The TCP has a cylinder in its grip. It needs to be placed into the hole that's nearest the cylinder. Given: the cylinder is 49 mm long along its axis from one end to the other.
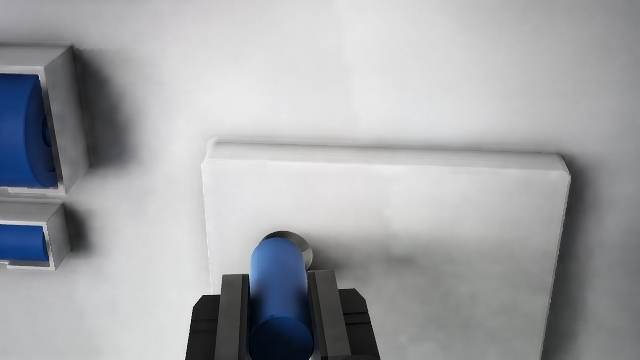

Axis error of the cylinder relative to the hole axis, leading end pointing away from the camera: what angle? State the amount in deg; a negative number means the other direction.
+11
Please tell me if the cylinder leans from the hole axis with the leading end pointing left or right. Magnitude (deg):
Left, 7°
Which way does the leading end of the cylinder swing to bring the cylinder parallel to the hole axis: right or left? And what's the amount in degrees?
Right, 7°
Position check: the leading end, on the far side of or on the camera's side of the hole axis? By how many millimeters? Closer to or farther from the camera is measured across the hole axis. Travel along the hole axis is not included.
Far side, 0.4 mm
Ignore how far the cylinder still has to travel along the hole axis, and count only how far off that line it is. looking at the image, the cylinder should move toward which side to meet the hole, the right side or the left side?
the right side
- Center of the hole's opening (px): (284, 255)
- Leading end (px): (277, 261)
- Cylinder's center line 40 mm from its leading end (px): (280, 326)
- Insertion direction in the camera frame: [0.08, -0.45, 0.89]
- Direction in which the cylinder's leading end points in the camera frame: [-0.07, -0.30, 0.95]
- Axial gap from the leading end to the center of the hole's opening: 3.8 mm
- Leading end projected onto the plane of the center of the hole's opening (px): (278, 254)
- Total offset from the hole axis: 1.8 mm
